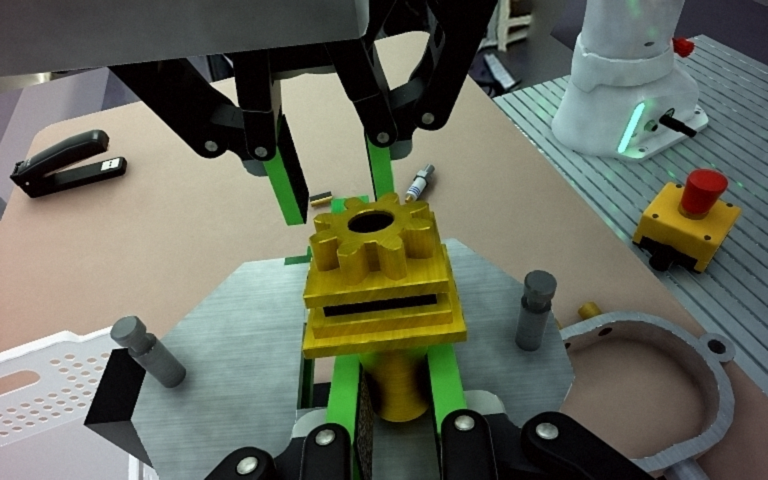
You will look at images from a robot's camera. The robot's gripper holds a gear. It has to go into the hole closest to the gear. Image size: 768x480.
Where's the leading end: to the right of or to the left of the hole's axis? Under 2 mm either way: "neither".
Right

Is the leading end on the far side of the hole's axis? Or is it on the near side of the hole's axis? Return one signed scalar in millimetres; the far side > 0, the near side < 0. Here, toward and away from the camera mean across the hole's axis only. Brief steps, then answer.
Leading end at [401, 394], hole at [347, 358]
Gap along the axis ≈ 9.4 mm
Pushed straight in, it lands at [403, 406]
Its miss has a component of 63.2 px to the near side
Scale that way ≈ 2.51 px/mm
Offset = 63.2 / 2.51 = 25.2 mm
Answer: -25.2

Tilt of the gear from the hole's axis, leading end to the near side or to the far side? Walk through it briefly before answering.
Leading end at [401, 394]
50 mm back along its center line: [380, 275]
If it were straight, that would be at [383, 313]
The difference has a component of 42.3 px to the far side
At about 2.99 px/mm, that's 42.3 / 2.99 = 14.1 mm
Its tail end leans asin(14.1 / 50) = 16° that way, so its leading end points to the near side
Answer: Near side

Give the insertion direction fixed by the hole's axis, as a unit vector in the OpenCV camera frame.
[0.12, 0.67, 0.73]

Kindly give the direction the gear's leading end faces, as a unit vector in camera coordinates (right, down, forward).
[0.14, 0.85, 0.51]
